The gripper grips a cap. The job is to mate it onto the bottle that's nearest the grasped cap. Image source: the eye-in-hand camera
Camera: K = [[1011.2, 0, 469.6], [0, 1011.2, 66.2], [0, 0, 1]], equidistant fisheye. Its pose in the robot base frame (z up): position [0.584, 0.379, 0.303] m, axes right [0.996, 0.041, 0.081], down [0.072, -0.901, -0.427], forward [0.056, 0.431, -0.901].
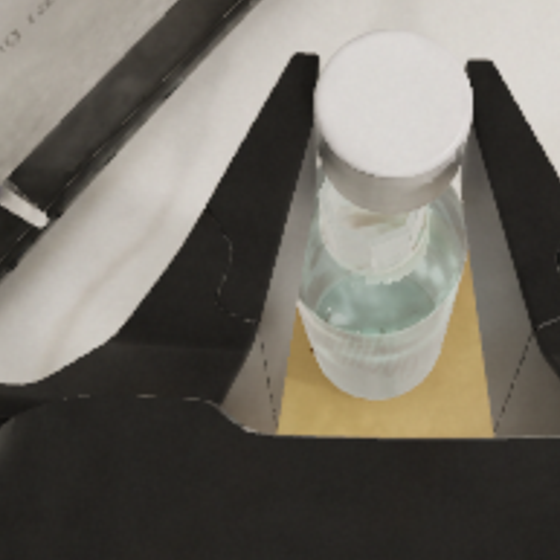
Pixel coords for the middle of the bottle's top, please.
[372, 194]
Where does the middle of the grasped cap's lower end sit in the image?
[390, 144]
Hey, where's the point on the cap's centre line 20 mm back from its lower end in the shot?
[393, 102]
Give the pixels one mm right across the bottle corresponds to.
6.0
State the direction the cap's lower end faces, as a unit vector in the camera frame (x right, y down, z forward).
[-0.09, 0.37, 0.92]
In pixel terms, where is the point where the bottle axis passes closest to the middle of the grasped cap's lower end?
[371, 174]
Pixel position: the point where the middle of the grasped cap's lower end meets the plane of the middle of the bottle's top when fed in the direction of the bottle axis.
[390, 166]
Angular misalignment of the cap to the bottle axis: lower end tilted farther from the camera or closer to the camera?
Farther
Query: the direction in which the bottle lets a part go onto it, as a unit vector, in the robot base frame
[0.00, 0.00, -1.00]
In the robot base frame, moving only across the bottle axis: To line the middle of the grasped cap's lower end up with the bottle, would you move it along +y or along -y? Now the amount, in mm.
-y, 5.3 mm
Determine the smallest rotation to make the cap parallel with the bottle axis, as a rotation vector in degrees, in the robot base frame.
[-4, -1, 0]
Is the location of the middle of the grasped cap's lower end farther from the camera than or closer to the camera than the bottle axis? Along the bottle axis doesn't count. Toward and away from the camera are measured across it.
Farther
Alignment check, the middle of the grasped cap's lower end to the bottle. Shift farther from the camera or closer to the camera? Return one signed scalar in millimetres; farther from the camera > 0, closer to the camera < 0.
-5.0
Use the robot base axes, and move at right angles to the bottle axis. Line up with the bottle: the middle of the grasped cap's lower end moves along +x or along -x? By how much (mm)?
-x, 2.6 mm
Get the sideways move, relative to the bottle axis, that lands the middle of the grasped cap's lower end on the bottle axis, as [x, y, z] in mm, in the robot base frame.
[-2.6, -5.3, 0.0]
